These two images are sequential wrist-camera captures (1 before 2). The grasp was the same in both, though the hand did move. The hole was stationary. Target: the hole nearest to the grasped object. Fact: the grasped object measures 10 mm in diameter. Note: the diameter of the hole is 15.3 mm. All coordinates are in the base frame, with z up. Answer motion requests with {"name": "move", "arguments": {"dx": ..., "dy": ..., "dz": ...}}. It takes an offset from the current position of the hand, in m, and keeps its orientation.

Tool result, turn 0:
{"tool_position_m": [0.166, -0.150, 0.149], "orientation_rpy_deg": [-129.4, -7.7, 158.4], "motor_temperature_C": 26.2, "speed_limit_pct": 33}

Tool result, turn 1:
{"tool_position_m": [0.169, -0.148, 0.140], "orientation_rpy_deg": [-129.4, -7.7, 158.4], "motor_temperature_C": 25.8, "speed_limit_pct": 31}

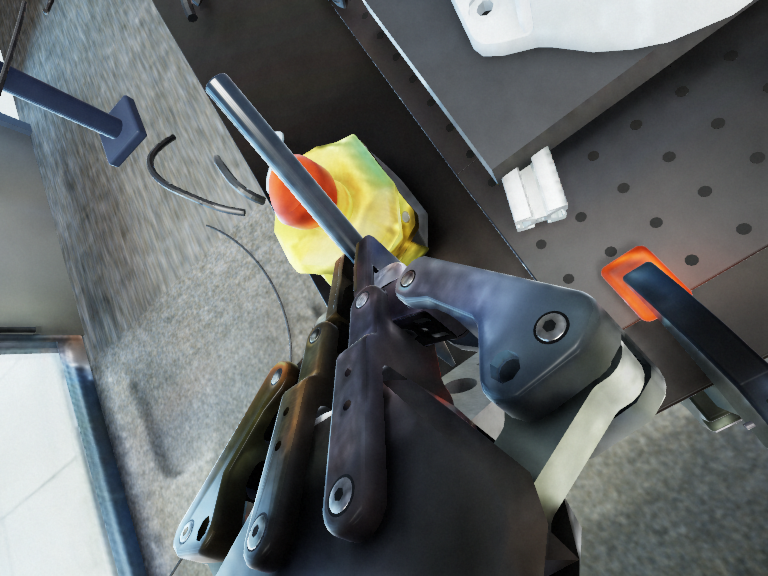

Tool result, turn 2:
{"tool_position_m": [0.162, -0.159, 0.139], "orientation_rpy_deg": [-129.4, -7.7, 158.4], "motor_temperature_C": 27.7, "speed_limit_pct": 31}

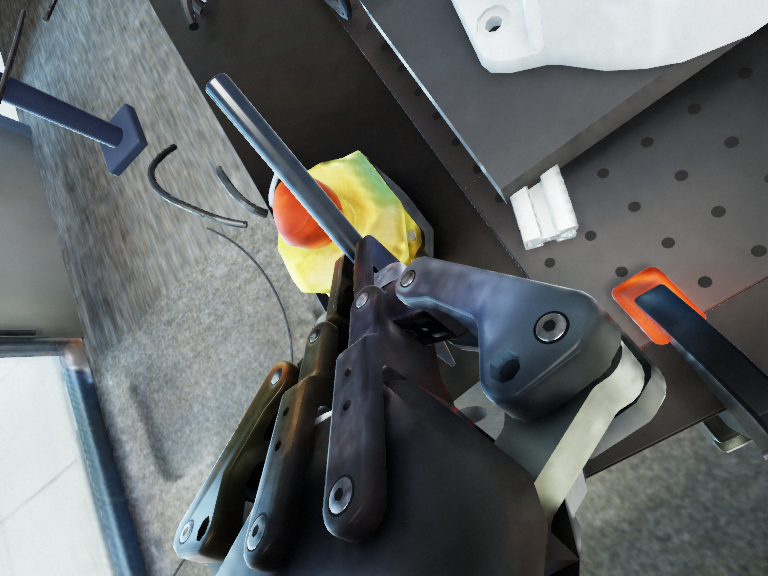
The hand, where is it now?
[0.162, -0.159, 0.139]
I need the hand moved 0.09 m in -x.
{"name": "move", "arguments": {"dx": -0.090, "dy": 0.000, "dz": 0.000}}
